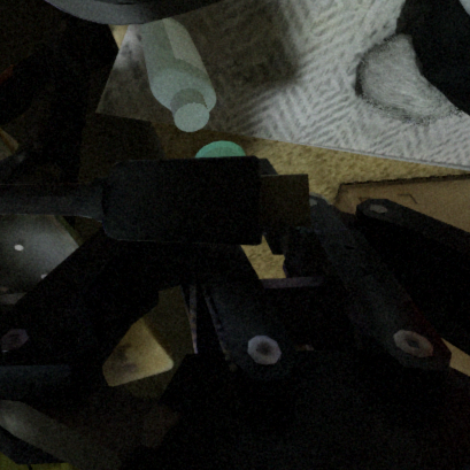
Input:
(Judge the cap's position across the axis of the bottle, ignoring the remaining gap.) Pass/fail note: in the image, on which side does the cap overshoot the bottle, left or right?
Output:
Right
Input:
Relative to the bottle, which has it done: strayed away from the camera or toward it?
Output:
away
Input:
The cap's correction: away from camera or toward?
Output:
Toward the camera.
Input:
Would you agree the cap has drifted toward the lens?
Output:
No
